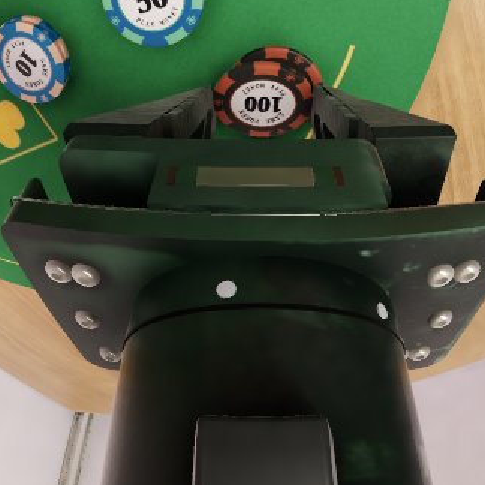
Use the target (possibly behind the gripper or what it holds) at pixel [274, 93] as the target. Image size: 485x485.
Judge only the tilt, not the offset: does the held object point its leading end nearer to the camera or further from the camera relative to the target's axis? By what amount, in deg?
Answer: 14 deg nearer
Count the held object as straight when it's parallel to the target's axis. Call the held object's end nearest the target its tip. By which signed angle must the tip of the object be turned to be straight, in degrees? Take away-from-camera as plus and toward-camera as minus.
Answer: +14°
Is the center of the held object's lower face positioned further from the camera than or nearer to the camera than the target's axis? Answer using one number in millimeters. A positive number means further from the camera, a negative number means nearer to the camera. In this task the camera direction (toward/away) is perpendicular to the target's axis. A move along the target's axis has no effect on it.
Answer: -0.1
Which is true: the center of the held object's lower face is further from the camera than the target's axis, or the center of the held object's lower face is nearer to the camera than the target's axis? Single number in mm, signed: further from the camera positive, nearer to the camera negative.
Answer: -0.1
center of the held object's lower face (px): (263, 98)
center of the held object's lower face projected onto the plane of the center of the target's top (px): (263, 92)
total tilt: 14 deg
